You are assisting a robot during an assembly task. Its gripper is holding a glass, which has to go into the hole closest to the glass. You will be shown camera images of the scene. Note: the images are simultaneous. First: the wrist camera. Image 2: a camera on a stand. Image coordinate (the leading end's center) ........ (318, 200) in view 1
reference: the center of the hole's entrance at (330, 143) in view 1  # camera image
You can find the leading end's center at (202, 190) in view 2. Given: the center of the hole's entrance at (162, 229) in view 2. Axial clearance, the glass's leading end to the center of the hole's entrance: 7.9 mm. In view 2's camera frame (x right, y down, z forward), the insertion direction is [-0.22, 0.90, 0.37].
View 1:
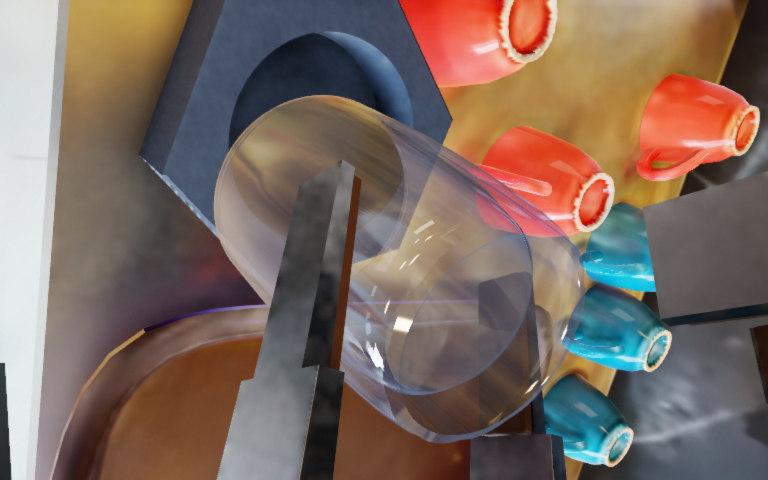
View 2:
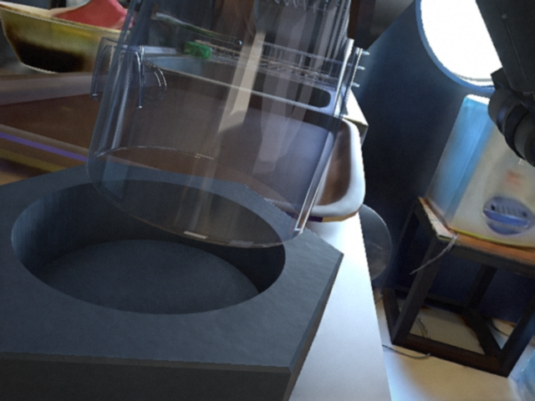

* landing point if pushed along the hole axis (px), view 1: (308, 194)
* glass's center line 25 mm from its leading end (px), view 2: (222, 124)
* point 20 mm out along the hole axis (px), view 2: (171, 170)
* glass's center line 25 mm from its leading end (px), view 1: (346, 222)
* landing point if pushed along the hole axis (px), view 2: (199, 209)
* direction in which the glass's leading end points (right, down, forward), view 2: [-0.33, 0.89, 0.33]

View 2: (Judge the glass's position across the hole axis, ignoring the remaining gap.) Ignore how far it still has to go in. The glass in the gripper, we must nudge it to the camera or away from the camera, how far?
To the camera, 18.7 mm.

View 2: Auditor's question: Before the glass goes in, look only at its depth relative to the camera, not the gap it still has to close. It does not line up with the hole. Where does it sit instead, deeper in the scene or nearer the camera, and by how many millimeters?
Deeper in the scene, 18.7 mm
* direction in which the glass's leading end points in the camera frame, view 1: [-0.48, -0.36, 0.80]
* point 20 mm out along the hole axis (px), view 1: (358, 153)

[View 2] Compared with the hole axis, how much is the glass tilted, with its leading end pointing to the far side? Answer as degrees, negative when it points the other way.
-1

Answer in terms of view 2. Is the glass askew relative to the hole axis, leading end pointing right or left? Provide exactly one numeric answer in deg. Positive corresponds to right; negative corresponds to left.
-6
